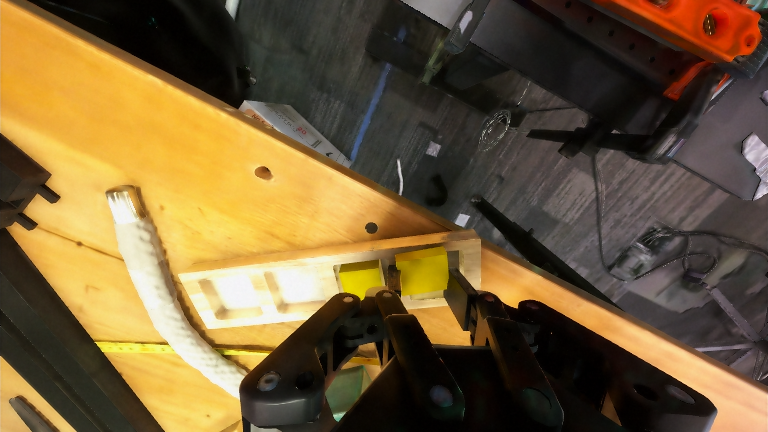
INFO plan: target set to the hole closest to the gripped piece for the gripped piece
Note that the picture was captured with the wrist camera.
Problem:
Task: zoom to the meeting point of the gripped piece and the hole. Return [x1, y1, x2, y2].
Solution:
[340, 150, 510, 320]
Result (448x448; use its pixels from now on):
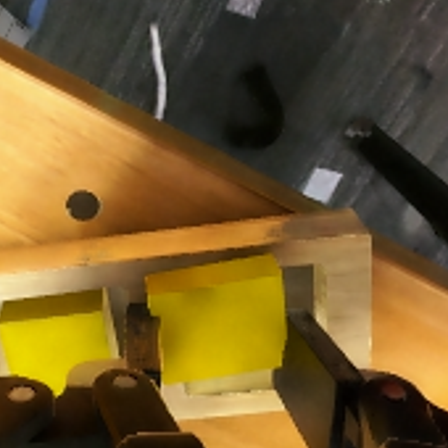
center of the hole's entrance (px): [251, 333]
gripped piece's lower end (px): [214, 308]
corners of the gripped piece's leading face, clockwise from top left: [143, 274], [271, 252], [282, 341], [160, 360]
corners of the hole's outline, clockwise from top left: [169, 279], [324, 261], [328, 384], [184, 398]
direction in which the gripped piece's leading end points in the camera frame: [0.00, -0.34, 0.94]
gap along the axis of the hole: 3.6 mm
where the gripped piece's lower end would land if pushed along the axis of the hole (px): [212, 300]
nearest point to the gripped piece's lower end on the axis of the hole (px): [253, 341]
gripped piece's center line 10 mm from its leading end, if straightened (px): [219, 331]
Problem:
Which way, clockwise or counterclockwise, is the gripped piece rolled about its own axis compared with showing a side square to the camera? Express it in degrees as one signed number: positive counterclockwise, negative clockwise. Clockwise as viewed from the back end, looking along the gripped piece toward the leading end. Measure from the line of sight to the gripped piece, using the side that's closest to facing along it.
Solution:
-5
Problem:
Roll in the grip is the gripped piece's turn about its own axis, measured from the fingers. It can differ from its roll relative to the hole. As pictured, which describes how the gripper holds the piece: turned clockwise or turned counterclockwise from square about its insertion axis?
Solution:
It's held turned counterclockwise from square.
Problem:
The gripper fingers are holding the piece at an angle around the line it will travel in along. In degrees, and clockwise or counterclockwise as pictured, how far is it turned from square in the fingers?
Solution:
14 degrees, counterclockwise
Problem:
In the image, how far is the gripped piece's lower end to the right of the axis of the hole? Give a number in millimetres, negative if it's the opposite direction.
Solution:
-7.7
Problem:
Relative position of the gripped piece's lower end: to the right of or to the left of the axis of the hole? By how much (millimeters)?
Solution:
7.7 mm left
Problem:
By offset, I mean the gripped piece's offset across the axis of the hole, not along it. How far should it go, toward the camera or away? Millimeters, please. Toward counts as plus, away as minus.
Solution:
-12.4 mm
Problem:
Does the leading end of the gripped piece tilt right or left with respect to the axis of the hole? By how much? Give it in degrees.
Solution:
2° left
